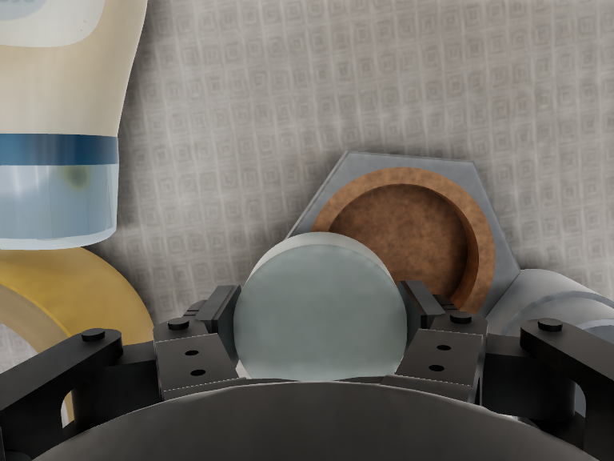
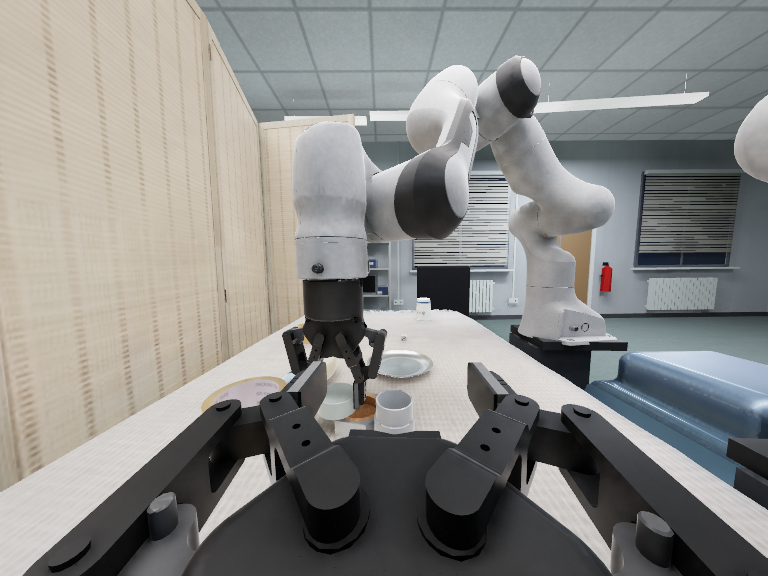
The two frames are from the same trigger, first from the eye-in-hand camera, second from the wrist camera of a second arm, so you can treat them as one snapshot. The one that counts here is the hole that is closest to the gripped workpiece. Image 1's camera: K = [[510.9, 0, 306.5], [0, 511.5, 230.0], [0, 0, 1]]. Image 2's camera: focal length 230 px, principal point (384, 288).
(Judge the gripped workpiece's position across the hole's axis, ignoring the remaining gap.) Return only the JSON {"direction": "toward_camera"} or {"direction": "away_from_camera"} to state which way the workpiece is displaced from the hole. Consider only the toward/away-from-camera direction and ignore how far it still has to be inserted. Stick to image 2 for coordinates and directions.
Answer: {"direction": "toward_camera"}
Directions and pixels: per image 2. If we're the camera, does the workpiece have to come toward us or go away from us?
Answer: away from us
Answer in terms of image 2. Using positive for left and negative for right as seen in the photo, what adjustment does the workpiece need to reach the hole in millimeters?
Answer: -30 mm
